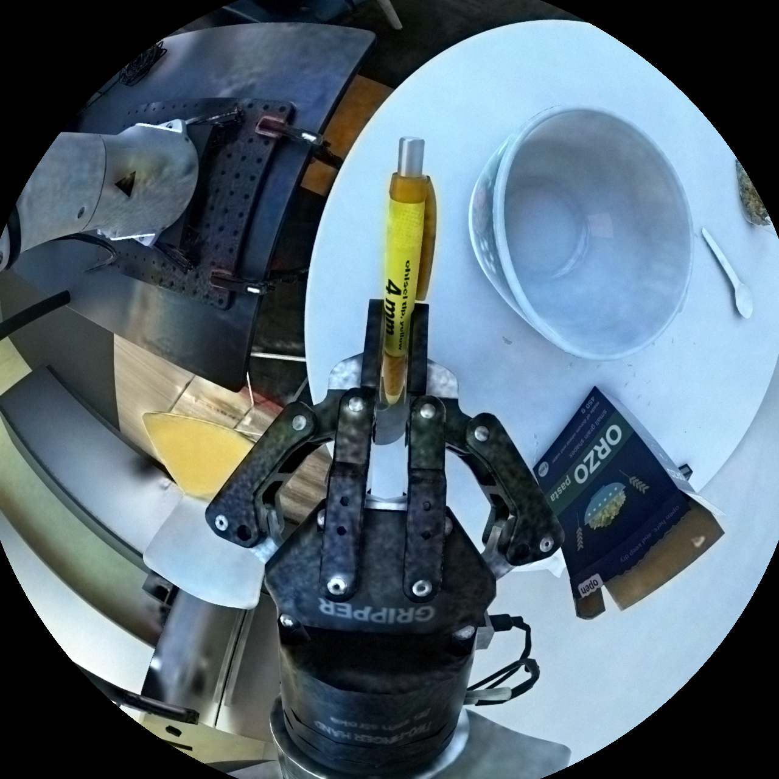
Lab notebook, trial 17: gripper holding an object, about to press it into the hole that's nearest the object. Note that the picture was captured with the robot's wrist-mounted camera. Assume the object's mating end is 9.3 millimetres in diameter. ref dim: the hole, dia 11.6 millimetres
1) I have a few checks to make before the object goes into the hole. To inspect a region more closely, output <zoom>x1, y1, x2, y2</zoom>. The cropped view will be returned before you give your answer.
<zoom>340, 360, 440, 460</zoom>
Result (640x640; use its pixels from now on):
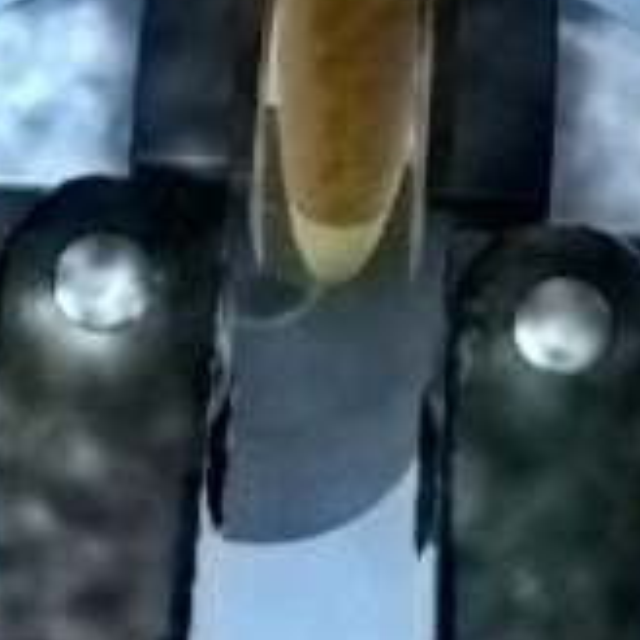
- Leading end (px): (334, 261)
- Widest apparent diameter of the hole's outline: 123 px
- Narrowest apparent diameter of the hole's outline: 107 px
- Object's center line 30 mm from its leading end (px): (347, 79)
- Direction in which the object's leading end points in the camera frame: [-0.03, 0.52, 0.85]
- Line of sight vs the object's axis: 29.0 degrees
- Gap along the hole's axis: 1.4 mm
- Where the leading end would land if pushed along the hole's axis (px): (333, 268)
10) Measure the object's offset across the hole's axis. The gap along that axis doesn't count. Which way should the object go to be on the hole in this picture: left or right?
left
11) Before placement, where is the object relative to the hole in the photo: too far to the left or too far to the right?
It's too far to the right.
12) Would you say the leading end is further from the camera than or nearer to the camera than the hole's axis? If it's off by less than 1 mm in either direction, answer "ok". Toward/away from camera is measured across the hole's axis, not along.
ok
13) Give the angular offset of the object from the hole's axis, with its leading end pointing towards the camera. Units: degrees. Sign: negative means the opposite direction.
0.0
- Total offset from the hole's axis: 7.2 mm
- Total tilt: 0.9 degrees
